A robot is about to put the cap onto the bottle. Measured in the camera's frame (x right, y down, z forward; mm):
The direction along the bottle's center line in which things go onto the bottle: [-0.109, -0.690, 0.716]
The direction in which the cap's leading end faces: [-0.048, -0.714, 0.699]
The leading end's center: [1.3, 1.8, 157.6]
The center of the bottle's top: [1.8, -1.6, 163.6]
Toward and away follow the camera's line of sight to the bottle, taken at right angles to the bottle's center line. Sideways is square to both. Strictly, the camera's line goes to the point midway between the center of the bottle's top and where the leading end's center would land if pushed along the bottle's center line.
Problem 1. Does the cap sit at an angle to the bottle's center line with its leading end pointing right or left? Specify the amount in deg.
right, 4°
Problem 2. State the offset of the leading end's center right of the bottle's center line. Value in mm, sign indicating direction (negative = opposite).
-0.9
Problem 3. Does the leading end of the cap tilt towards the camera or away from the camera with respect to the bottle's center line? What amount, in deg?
towards, 1°
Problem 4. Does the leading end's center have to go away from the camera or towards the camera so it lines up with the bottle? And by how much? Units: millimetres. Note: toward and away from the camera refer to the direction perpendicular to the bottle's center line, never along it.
away, 1.8 mm
